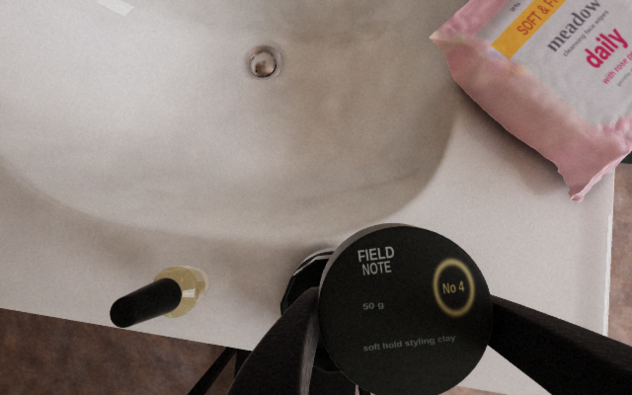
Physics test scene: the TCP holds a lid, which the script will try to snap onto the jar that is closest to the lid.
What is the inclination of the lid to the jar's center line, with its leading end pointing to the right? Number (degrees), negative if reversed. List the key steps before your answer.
Leading end at [392, 296]
10 mm back along its center line: [398, 304]
If it were straight, that would be at [397, 303]
The difference has a component of 0.3 px to the right
At about 2.21 px/mm, that's 0.3 / 2.21 = 0.1 mm
Its back end leans asin(0.1 / 10) = 1° that way, so its leading end points to the left
Final answer: -1
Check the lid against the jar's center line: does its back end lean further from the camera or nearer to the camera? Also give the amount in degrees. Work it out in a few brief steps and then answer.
If it were straight, the lid would be seen about 20° from end-on
It's seen about 24° from end-on
Its back end leans 24 - 20 = 4° further from the camera, so its leading end points nearer to the camera
Final answer: 4° further
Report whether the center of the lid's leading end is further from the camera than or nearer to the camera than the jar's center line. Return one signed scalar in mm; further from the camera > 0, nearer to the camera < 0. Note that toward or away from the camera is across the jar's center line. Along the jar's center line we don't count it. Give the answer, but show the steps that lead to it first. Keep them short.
Leading end at [392, 296], jar at [335, 314]
Gap along the axis ≈ 21.3 mm
Pushed straight on, it lands at [384, 285]
Its miss has a component of 13.4 px nearer to the camera
Scale that way ≈ 1.8 px/mm
Offset = 13.4 / 1.8 = 7.4 mm
Final answer: -7.4
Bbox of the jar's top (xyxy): [280, 257, 393, 374]
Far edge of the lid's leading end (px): [416, 368]
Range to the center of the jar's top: 16.5 cm
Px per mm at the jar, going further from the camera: 1.8
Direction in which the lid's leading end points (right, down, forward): [0.03, 0.01, 1.00]
